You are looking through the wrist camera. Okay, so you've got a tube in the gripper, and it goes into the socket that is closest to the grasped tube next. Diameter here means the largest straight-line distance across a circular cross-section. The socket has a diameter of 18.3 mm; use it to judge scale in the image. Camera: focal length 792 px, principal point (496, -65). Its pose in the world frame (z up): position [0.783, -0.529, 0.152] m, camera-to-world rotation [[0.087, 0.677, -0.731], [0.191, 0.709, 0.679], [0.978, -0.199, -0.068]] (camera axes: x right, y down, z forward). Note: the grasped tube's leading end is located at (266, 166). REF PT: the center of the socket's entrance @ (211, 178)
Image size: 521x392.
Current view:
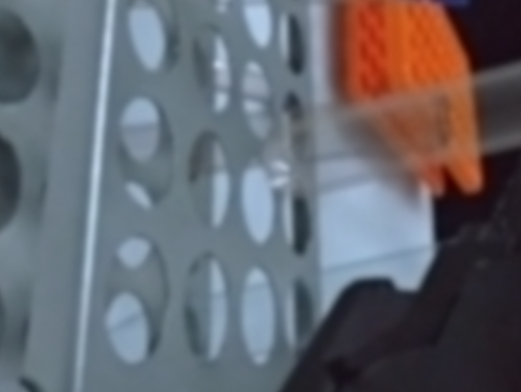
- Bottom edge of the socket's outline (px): (215, 227)
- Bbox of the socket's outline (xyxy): [188, 131, 232, 227]
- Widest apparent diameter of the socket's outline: 96 px
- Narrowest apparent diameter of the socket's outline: 43 px
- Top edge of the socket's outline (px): (206, 131)
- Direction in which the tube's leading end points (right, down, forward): [-0.96, 0.27, 0.13]
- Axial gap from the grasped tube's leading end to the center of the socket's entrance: 10.7 mm
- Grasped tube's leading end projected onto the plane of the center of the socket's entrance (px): (215, 176)
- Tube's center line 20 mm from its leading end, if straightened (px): (364, 148)
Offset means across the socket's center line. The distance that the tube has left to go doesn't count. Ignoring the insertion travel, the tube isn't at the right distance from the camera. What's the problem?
It's too far from the camera.
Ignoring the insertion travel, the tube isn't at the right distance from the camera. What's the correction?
Bring it closer to the camera.
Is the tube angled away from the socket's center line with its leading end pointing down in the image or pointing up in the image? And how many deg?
3° down
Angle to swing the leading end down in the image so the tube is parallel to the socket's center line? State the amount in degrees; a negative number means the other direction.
-3
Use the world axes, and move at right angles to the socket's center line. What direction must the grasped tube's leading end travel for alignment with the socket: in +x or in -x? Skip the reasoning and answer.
+x
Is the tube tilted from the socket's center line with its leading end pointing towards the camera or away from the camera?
Away
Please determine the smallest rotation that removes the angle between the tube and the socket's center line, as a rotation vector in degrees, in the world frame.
[-5, 0, 0]
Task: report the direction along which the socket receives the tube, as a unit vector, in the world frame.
[0.00, 0.00, -1.00]
